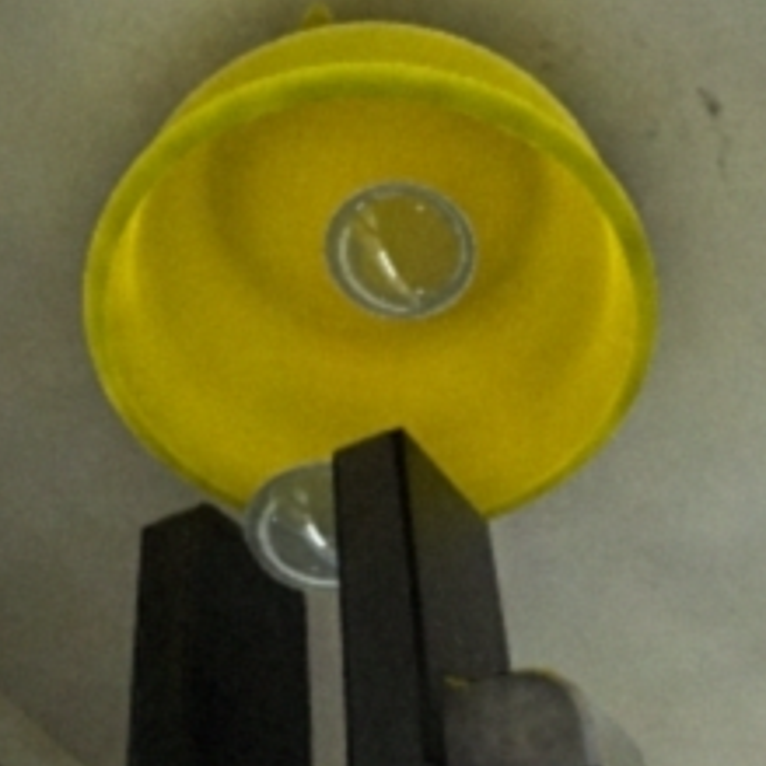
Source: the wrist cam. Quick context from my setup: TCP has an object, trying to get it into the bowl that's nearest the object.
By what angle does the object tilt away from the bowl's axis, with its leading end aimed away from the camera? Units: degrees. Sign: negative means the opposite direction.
-7

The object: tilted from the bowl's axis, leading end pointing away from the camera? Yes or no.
no

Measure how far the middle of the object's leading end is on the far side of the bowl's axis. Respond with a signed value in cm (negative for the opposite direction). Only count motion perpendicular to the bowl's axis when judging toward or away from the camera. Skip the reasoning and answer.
+1.96

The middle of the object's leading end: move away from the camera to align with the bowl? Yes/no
no

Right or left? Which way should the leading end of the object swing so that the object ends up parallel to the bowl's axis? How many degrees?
right, 4°

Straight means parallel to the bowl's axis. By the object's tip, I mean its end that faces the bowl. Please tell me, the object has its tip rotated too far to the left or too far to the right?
Too far to the left.
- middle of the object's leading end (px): [335, 503]
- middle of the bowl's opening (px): [369, 347]
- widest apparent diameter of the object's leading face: 171 px
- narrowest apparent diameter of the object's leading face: 102 px
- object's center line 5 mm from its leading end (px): [336, 541]
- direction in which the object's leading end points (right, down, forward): [-0.02, -0.67, 0.74]
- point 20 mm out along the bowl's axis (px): [363, 490]
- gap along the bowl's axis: 0.34 cm
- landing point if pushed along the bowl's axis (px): [337, 482]
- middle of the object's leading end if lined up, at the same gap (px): [368, 368]
